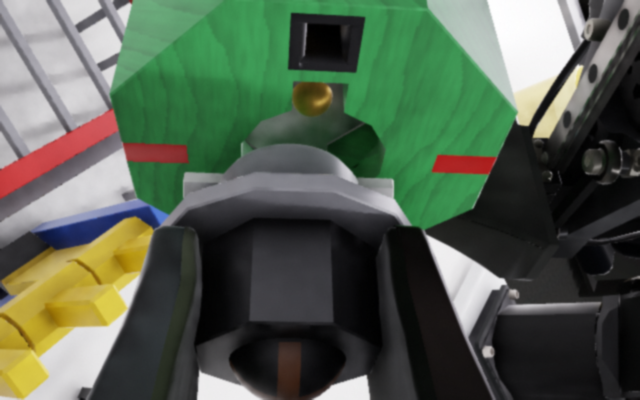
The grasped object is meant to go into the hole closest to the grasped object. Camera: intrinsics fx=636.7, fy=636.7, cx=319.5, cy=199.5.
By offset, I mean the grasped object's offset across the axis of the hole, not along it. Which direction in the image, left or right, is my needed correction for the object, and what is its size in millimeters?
Right, 4.2 mm
